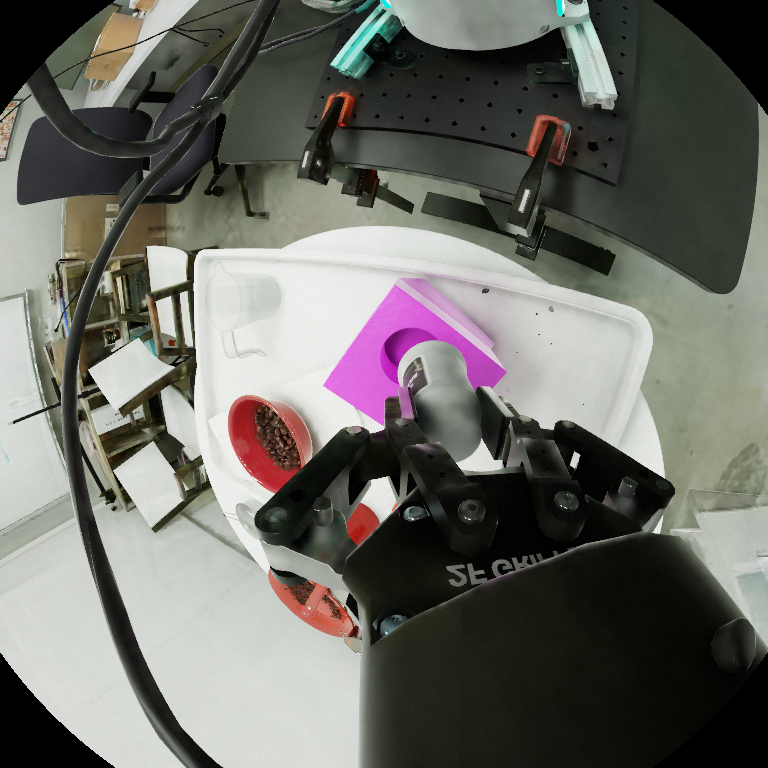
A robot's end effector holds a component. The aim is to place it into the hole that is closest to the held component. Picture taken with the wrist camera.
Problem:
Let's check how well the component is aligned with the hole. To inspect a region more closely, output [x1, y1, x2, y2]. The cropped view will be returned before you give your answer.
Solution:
[300, 250, 530, 480]
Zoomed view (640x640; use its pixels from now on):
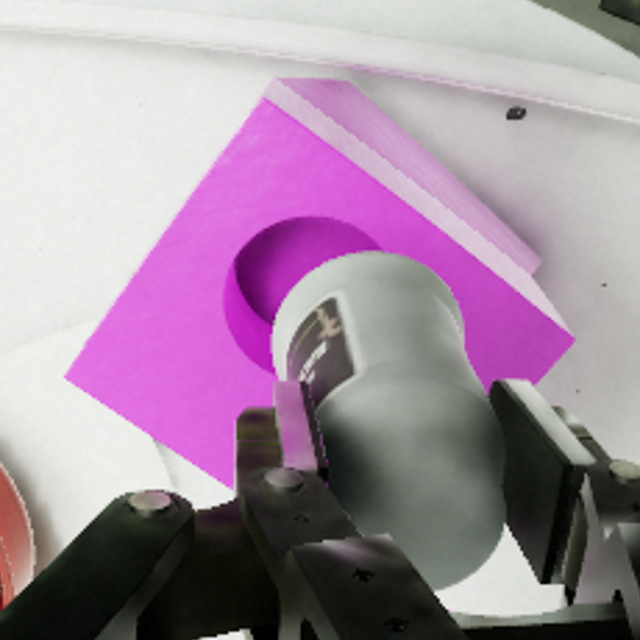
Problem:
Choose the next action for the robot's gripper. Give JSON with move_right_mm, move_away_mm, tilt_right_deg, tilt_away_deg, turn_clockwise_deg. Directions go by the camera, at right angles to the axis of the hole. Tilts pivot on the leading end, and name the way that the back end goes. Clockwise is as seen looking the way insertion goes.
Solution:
{"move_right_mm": -13.1, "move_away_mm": 2.4, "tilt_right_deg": -5, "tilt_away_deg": -7, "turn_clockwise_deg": 0}
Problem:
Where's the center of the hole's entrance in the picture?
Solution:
(311, 302)
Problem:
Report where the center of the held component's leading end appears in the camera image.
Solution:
(367, 338)
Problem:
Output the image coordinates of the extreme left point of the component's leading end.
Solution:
(271, 348)
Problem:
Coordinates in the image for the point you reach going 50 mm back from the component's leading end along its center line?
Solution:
(405, 468)
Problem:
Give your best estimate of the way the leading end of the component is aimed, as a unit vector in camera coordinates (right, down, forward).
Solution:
[-0.01, -0.50, 0.87]
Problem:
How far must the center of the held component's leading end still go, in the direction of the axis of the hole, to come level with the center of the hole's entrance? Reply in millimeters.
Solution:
35 mm
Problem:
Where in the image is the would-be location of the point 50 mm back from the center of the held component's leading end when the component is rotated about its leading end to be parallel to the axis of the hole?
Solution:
(381, 442)
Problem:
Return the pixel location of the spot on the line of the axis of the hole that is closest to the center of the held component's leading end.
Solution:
(311, 351)
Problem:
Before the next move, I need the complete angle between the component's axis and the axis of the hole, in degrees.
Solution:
8°
